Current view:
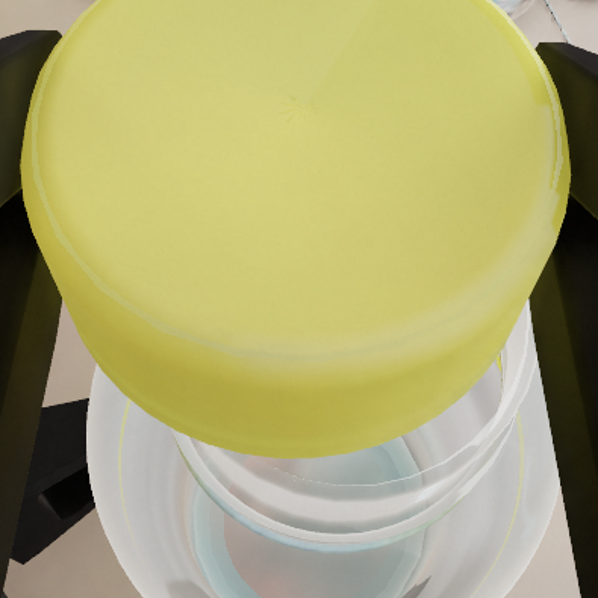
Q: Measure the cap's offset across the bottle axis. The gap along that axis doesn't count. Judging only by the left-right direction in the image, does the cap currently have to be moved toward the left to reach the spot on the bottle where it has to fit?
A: No
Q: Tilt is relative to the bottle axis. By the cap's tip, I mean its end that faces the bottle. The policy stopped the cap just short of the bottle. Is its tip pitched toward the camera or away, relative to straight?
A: Its tip is pitched toward the camera.
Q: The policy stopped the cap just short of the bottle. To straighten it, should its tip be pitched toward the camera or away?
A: Its tip should be pitched away from the camera.
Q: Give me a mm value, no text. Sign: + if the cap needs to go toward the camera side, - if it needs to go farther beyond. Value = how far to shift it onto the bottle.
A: 4
